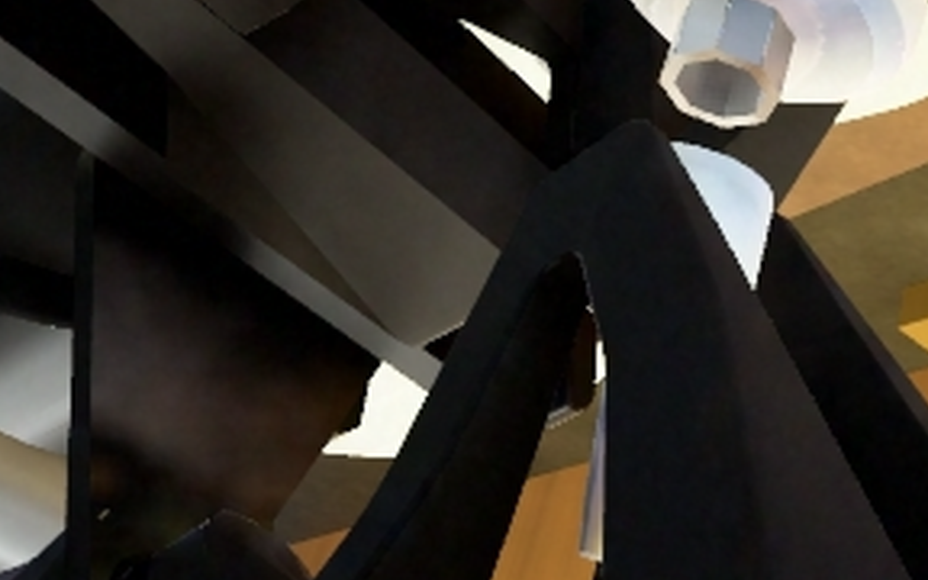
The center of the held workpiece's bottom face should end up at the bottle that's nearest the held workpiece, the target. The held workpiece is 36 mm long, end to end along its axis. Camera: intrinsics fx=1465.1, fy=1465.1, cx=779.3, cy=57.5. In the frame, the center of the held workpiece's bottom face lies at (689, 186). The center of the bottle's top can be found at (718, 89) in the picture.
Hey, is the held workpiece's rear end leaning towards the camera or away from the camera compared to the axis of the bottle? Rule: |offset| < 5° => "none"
Away
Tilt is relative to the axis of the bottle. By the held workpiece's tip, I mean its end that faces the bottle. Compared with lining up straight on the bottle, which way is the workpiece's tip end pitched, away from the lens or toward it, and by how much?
Toward the lens, 7°
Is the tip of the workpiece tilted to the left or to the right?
The tip is tilted to the left.
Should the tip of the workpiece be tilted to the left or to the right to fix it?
The tip should be tilted to the right.
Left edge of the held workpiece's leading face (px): (606, 164)
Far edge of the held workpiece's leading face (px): (678, 221)
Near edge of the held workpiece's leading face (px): (701, 147)
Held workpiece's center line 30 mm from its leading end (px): (608, 493)
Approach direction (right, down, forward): [0.20, -0.75, 0.63]
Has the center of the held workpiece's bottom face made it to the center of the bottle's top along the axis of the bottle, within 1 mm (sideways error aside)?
No
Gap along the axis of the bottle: 11.6 mm
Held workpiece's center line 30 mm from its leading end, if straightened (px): (602, 478)
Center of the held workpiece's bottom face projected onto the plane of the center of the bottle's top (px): (717, 93)
